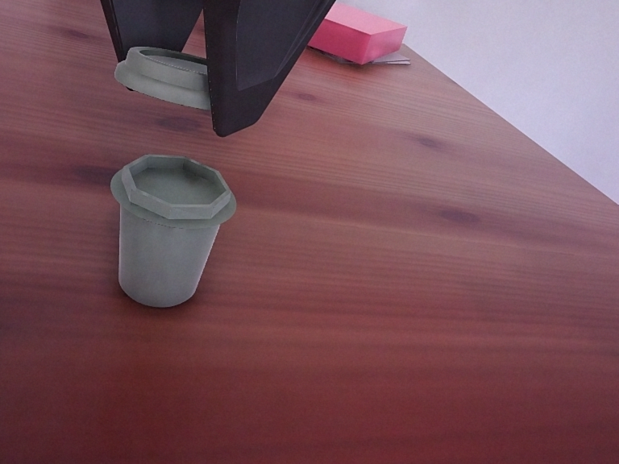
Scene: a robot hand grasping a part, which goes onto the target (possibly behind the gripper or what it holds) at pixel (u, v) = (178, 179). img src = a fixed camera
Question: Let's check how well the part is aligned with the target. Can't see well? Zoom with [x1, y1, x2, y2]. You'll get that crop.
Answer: [90, 50, 310, 270]
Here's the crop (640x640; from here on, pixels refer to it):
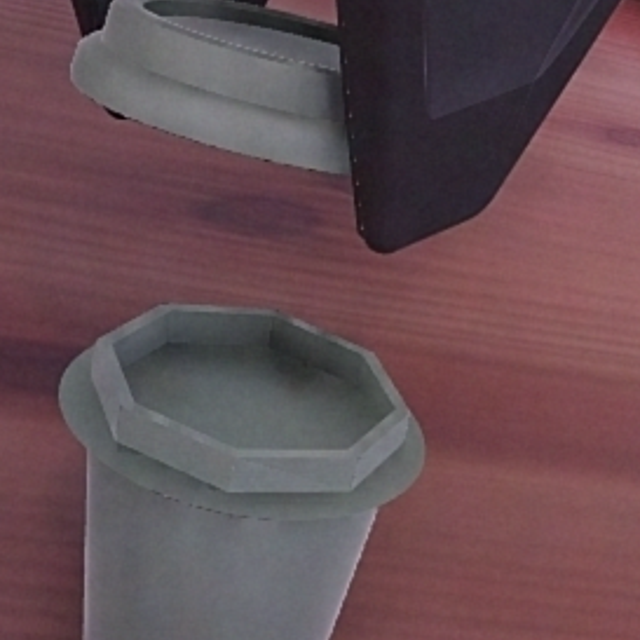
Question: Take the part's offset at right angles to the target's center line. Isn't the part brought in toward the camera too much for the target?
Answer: Yes
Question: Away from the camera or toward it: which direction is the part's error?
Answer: Toward the camera.
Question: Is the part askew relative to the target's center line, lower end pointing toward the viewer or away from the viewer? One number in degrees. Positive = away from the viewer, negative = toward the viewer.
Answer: -9
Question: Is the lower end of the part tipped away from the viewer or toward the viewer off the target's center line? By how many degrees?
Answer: toward, 9 degrees
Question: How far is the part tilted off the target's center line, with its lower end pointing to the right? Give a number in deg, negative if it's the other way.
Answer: 1
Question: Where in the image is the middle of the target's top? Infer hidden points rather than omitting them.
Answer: (256, 377)
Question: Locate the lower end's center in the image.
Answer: (286, 121)
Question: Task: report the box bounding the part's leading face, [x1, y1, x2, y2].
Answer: [71, 63, 486, 185]
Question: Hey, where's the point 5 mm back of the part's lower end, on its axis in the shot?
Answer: (295, 64)
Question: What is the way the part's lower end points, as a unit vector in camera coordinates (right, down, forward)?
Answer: [-0.25, 0.89, 0.38]
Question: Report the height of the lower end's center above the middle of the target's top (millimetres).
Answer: 26.4 mm
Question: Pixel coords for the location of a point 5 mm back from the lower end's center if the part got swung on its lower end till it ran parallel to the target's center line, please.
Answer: (296, 66)
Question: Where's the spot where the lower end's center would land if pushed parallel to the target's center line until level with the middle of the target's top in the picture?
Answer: (237, 378)
